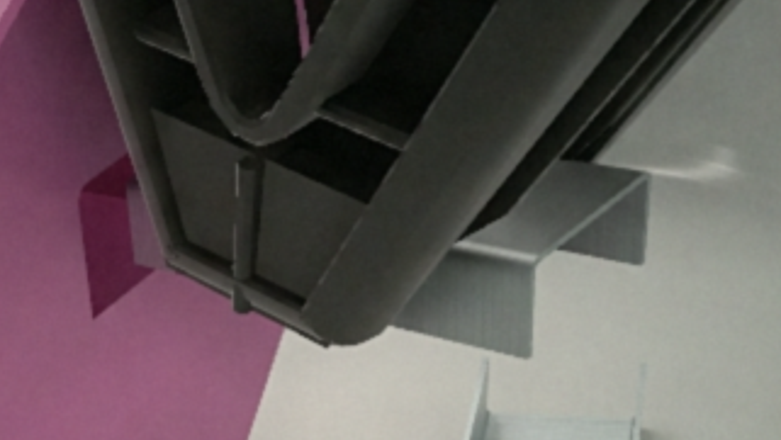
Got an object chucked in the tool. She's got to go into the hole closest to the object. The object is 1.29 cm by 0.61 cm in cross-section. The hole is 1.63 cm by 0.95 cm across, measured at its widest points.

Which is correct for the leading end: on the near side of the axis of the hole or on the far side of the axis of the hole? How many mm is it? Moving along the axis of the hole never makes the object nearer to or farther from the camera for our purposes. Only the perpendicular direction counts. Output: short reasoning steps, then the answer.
Leading end at (191, 183), hole at (154, 203)
Gap along the axis ≈ 0.9 mm
Pushed straight in, it lands at (179, 181)
Its miss has a component of 20.0 px to the far side
Scale that way ≈ 7.79 px/mm
Offset = 20.0 / 7.79 = 2.6 mm
So: Far side, 2.6 mm
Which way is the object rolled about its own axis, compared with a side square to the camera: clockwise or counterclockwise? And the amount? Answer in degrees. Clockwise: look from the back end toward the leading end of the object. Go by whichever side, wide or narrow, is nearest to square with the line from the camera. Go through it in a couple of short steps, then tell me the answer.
Across its leading end, its midline runs from (187, 141) to (194, 224)
Square to the camera, that would run from (201, 138) to (180, 228)
So it's rolled about 30° counterclockwise
So: Counterclockwise, 30 deg
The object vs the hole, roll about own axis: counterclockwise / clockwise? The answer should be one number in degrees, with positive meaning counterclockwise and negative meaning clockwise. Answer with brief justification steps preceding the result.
Across its leading end, its midline runs from (187, 141) to (194, 224)
Matched to the hole, that would run from (187, 141) to (195, 224)
So it's rolled about 1° clockwise
So: -1
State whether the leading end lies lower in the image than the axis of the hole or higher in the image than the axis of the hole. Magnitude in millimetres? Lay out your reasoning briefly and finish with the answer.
Leading end at (191, 183), hole at (154, 203)
Gap along the axis ≈ 0.9 mm
Pushed straight in, it lands at (179, 181)
Its miss has a component of 25.1 px toward the top of the picture
Scale that way ≈ 15.07 px/mm
Offset = 25.1 / 15.07 = 1.7 mm
So: Higher, 1.7 mm
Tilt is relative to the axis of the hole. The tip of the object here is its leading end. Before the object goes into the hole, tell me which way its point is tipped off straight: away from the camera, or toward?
Away
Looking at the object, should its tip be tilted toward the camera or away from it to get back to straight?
toward
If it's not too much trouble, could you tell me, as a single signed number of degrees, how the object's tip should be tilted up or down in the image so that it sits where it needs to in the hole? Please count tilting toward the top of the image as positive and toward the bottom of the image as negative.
-2°
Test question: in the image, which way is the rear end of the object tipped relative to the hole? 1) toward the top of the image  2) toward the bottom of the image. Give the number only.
2
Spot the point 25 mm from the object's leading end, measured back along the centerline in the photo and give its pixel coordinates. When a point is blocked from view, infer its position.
(528, 249)
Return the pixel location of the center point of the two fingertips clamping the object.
(357, 232)
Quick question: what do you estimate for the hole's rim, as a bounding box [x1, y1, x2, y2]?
[76, 89, 224, 320]
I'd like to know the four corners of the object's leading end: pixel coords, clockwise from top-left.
(125, 179), (246, 105), (252, 187), (134, 263)
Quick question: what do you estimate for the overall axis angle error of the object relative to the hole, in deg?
6 deg
